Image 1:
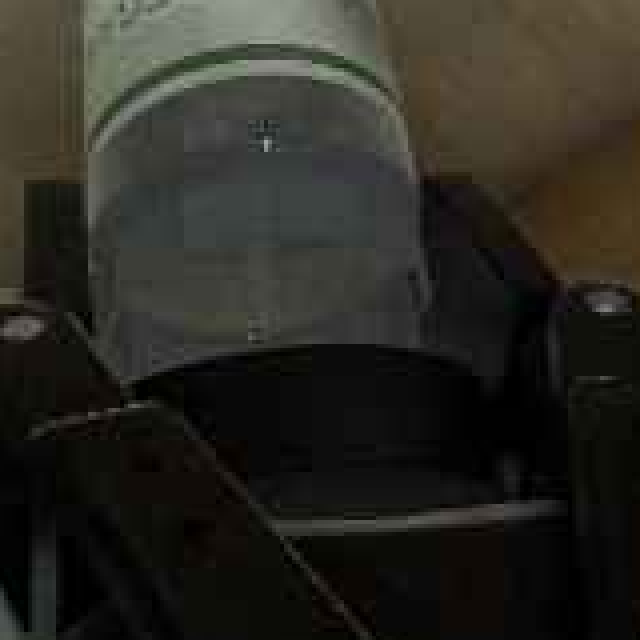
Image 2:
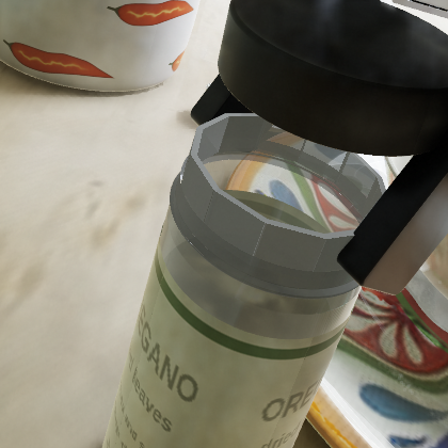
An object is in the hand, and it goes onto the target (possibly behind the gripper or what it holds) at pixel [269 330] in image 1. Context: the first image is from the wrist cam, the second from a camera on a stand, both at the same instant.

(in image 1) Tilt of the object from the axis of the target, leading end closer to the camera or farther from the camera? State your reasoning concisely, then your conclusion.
Leading end at (281, 434)
10 mm back along its center line: (289, 512)
If it were straight, that would be at (290, 510)
The difference has a component of 3.1 px farther from the camera
At about 3.34 px/mm, that's 3.1 / 3.34 = 0.9 mm
Its back end leans asin(0.9 / 10) = 5° that way, so its leading end points closer to the camera
Answer: Closer
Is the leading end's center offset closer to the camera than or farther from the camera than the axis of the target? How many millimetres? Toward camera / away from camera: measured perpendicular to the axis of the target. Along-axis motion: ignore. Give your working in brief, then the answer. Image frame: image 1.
Image 1: leading end at (281, 434), target at (269, 330)
Image 2: leading end at (334, 85), target at (292, 166)
Let g be the gap along the axis, d the offset away from image 1's camera, and s the offset to the right in image 1
s ≈ -0.2 mm
In image 1 it looks 12.7 mm out along the axis: 0.86 g + 0.52 d = 12.7
In image 2 it looks 18.8 mm out along the axis: 0.87 g - 0.44 d - 0.21 s = 18.8
Solving: g = 18.5 mm, d = -6.1 mm
Answer: 6.1 mm closer
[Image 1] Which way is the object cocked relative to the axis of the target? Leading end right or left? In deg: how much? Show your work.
Leading end at (281, 434)
10 mm back along its center line: (289, 512)
If it were straight, that would be at (290, 510)
The difference has a component of 1.4 px left
At about 8.71 px/mm, that's 1.4 / 8.71 = 0.2 mm
Its back end leans asin(0.2 / 10) = 1° that way, so its leading end points right
Answer: 1° right
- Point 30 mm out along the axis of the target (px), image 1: (295, 540)
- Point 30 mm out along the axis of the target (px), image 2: (339, 39)
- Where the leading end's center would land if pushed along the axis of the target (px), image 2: (306, 158)
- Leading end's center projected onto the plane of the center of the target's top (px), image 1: (264, 306)
